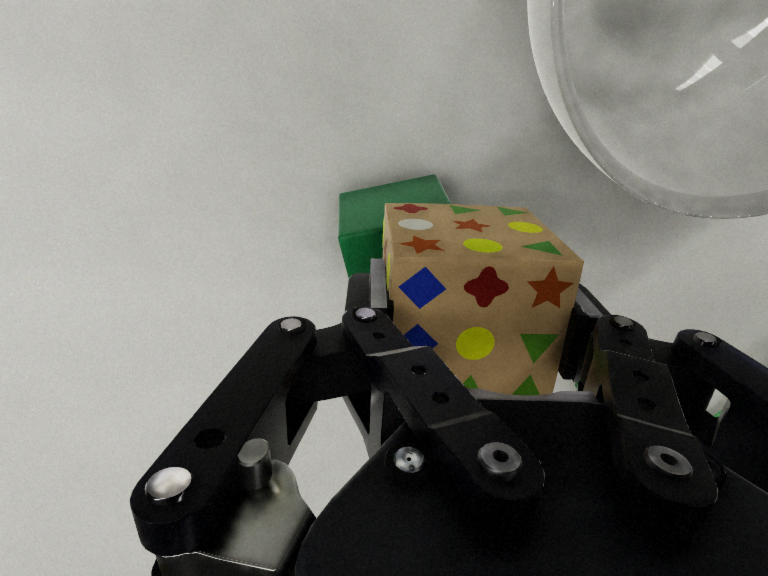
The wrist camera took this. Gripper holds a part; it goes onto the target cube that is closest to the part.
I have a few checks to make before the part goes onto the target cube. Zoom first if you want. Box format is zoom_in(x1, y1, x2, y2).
zoom_in(270, 70, 620, 420)
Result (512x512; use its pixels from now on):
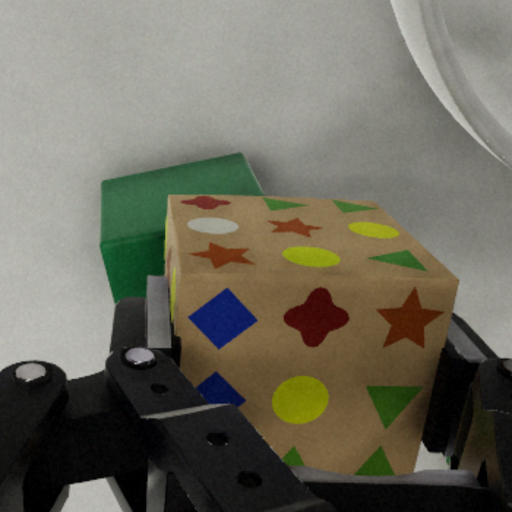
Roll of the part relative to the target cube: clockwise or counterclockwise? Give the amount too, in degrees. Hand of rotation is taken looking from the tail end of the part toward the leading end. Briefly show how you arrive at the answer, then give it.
Across its leading end, its midline runs from (163, 287) to (358, 292)
Matched to the target cube, that would run from (165, 307) to (359, 271)
So it's rolled about 13° clockwise
Final answer: Clockwise, 13 deg
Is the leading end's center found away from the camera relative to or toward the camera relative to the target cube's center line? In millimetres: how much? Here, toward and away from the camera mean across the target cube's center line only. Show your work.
Leading end at (261, 289), target cube at (199, 302)
Gap along the axis ≈ 9.9 mm
Pushed straight on, it lands at (254, 272)
Its miss has a component of 12.0 px toward the camera
Scale that way ≈ 2.98 px/mm
Offset = 12.0 / 2.98 = 4.0 mm
Final answer: Toward, 4.0 mm
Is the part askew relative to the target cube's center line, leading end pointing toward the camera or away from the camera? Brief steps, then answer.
If it were straight, the part would be seen about 32° from end-on
It's seen about 25° from end-on
Its tail end leans 32 - 25 = 7° toward the camera, so its leading end points away from the camera
Final answer: Away
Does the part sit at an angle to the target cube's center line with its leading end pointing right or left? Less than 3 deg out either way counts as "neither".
neither
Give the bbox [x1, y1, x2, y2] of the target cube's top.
[97, 208, 290, 383]
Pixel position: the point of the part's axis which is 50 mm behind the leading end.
(297, 386)
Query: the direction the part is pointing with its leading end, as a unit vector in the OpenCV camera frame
[-0.02, -0.44, 0.90]
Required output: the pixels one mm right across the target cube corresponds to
3.4
